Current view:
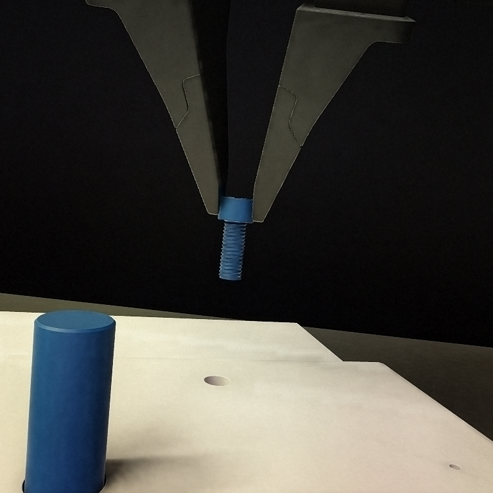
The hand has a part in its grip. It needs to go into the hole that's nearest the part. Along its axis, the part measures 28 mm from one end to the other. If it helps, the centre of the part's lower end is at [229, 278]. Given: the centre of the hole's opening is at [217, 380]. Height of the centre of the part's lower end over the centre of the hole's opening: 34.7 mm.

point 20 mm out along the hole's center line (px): [222, 324]
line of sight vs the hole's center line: 69°
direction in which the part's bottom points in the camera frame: [-0.11, 0.99, 0.10]
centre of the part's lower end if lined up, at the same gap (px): [226, 281]
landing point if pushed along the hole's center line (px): [220, 372]
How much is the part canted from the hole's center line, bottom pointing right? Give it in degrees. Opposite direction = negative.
0
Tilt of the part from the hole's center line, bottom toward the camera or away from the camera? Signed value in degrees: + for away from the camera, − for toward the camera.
0
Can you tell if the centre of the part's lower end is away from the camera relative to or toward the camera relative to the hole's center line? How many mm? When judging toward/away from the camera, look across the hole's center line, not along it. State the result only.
away, 7.9 mm
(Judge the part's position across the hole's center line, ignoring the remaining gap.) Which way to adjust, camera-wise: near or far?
Near.
